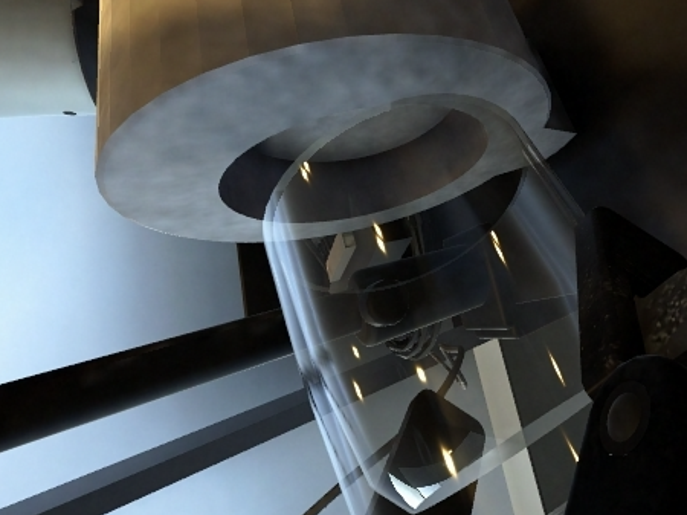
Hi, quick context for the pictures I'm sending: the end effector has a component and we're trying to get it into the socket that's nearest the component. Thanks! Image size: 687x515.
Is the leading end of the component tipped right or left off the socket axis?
Left
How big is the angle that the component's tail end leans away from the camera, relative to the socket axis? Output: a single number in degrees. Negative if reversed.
-23
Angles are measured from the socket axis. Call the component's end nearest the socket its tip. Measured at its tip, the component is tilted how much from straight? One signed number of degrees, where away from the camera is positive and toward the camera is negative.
+23°
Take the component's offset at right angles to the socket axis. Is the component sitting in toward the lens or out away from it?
in
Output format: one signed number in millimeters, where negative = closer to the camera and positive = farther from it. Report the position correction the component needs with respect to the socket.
6.4
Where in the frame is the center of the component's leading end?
(415, 211)
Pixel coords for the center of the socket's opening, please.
(370, 176)
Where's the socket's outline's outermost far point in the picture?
(383, 210)
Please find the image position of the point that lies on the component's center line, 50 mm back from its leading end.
(503, 388)
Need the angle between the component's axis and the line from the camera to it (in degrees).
53°
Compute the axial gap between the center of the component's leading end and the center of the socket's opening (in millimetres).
16.4 mm
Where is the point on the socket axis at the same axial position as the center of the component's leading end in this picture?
(382, 226)
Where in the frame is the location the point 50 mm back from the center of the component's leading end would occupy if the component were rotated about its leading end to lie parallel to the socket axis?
(469, 402)
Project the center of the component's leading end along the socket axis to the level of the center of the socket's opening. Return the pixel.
(401, 160)
